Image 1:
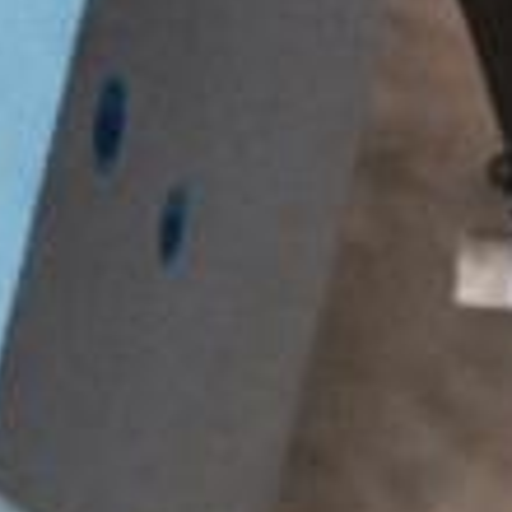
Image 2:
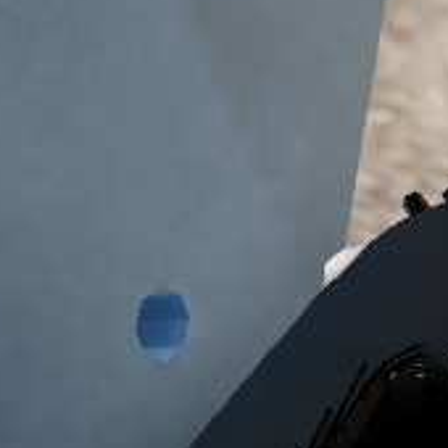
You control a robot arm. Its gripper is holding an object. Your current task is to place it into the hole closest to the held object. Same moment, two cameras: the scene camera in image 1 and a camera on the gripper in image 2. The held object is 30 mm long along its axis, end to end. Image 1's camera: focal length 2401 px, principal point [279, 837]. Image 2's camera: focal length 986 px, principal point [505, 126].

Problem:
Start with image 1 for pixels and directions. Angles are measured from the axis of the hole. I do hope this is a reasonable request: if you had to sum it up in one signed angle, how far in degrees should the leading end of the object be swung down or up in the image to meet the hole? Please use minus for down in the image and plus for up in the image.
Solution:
+6.2°

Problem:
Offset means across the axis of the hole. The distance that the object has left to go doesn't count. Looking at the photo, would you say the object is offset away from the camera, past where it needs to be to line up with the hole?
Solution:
Yes

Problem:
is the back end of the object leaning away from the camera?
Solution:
yes

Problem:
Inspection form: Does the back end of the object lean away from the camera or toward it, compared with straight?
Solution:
The back end leans 5.7° away from the camera.

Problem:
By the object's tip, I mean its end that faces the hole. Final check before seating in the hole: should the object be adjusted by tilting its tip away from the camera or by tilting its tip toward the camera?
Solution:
It should be adjusted by tilting its tip 5.7° away from the camera.

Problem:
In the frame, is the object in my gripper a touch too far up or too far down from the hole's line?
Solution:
up

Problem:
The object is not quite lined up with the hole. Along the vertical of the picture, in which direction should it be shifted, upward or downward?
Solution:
Downward
